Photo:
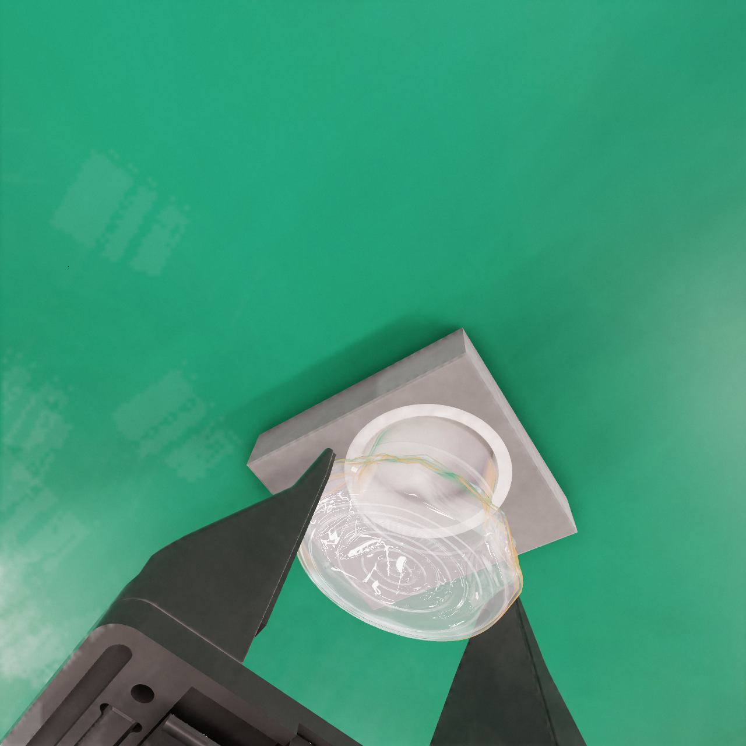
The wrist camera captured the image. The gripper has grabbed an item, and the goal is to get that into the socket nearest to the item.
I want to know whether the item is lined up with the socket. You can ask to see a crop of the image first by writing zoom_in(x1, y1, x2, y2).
zoom_in(280, 320, 630, 670)
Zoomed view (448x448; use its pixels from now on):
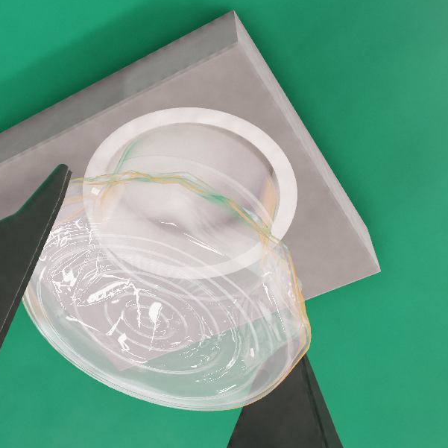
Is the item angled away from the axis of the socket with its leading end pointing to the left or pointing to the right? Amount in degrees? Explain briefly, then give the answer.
Leading end at [195, 189]
30 mm back along its center line: [162, 280]
If it were straight, that would be at [197, 272]
The difference has a component of 34.9 px to the left
At about 4.53 px/mm, that's 34.9 / 4.53 = 7.7 mm
Its rear end leans asin(7.7 / 30) = 15° that way, so its leading end points to the right
Answer: 15° right
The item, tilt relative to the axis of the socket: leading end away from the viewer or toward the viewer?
Toward
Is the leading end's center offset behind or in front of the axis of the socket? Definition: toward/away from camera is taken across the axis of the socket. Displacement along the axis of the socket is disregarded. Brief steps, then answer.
Leading end at [195, 189], socket at [188, 198]
Gap along the axis ≈ 9.5 mm
Pushed straight in, it lands at [194, 167]
Its miss has a component of 31.8 px toward the viewer
Scale that way ≈ 3.02 px/mm
Offset = 31.8 / 3.02 = 10.5 mm
Answer: In front
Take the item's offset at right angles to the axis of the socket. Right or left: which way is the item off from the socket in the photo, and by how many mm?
Right, 1.8 mm
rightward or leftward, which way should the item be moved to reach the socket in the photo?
leftward
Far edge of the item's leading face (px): [198, 245]
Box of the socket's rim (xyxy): [98, 122, 279, 267]
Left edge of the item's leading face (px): [117, 174]
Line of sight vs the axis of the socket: 38°
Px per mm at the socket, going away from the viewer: 2.9
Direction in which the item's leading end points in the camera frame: [0.32, -0.56, 0.77]
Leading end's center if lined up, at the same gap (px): [188, 221]
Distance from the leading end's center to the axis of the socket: 10.7 mm
